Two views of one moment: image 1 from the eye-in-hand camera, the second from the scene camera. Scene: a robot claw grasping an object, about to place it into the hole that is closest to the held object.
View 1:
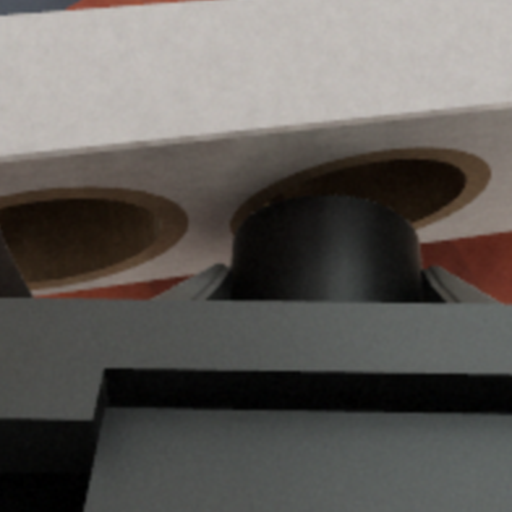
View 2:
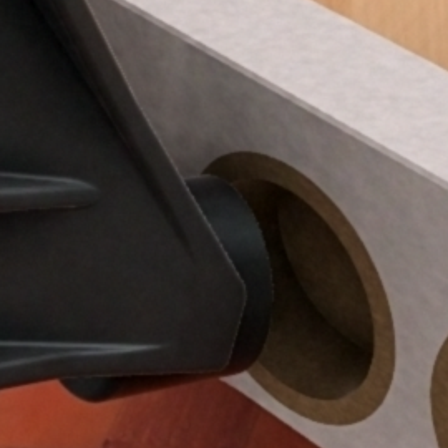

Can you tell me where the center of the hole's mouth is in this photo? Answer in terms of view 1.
[361, 204]
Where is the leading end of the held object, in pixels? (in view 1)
[326, 245]
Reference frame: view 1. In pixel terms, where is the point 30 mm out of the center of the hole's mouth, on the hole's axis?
[407, 414]
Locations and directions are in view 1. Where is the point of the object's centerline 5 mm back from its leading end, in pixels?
[326, 276]
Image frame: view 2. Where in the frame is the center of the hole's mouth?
[286, 290]
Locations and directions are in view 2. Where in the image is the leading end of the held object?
[220, 274]
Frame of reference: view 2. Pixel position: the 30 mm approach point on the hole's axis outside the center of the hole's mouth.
[126, 381]
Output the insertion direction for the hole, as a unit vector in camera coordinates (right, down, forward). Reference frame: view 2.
[0.73, -0.39, 0.56]
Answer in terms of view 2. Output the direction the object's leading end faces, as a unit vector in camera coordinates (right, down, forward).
[0.85, -0.14, 0.51]
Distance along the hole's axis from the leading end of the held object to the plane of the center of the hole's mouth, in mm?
6.1 mm
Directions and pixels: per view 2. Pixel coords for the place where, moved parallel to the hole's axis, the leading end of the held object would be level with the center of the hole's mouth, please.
[251, 257]
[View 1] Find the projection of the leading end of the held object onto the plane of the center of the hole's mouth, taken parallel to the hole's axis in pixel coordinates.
[318, 205]
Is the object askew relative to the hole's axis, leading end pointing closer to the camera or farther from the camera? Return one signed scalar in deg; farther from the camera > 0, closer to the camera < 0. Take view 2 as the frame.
-2
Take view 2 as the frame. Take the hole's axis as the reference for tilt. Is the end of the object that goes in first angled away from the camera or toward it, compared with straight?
toward
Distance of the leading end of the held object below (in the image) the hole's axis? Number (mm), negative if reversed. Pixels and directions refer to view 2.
-6.6
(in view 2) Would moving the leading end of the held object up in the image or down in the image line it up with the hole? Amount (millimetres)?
6.6 mm down
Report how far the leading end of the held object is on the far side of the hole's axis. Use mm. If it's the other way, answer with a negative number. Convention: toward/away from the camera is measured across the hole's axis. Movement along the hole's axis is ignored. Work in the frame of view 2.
3.9
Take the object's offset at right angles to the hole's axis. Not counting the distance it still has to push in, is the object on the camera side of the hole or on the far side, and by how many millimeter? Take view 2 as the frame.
On the far side, 3.9 mm.
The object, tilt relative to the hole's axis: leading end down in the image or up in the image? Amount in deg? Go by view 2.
16 deg down
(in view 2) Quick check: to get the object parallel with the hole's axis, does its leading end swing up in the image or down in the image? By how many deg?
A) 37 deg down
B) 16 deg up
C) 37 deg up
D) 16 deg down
B
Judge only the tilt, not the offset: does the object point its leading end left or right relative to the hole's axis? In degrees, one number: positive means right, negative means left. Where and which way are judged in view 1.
10
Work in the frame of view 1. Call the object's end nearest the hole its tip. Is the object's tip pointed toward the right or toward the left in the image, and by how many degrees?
Toward the right, 10°
